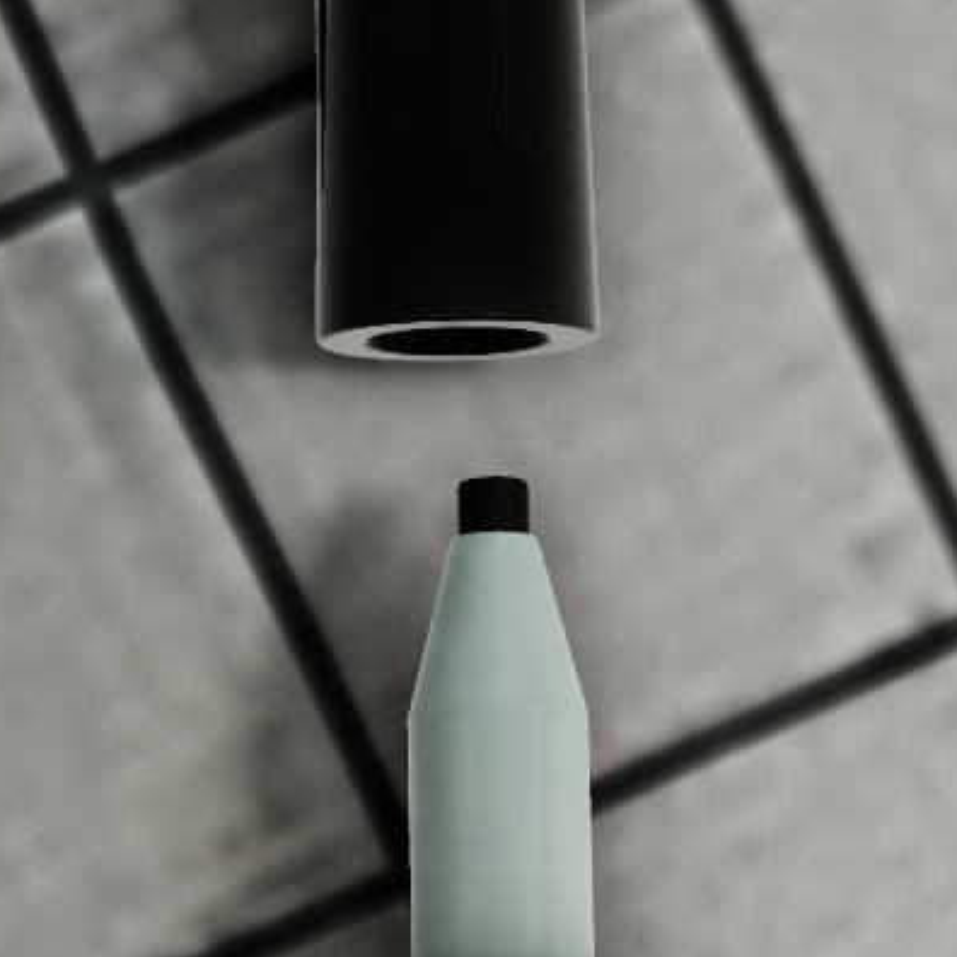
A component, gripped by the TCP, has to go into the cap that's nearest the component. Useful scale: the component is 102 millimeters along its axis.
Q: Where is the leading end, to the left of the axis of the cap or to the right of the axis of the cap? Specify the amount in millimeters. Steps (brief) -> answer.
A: Leading end at (493, 483), cap at (457, 341)
Gap along the axis ≈ 8.0 mm
Pushed straight in, it lands at (490, 341)
Its miss has a component of 32.2 px right
Scale that way ≈ 17.85 px/mm
Offset = 32.2 / 17.85 = 1.8 mm
=> 1.8 mm right

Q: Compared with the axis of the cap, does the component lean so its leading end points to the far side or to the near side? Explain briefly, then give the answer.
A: If it were straight, the component would be seen about 84° from end-on
It's seen about 78° from end-on
Its rear end leans 84 - 78 = 6° to the near side, so its leading end points to the far side
=> Far side

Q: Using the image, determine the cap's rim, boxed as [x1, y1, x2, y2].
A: [367, 327, 548, 354]

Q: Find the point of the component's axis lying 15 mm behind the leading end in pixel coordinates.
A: (498, 749)

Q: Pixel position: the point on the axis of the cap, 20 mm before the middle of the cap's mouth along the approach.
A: (465, 698)

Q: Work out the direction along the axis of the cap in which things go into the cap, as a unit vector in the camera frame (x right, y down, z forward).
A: [-0.02, -1.00, 0.00]

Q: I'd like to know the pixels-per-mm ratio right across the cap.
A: 17.9

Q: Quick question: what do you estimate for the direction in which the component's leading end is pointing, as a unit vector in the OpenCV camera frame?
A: [-0.02, -0.99, 0.11]

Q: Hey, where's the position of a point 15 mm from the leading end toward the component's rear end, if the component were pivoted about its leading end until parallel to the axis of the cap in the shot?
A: (498, 751)
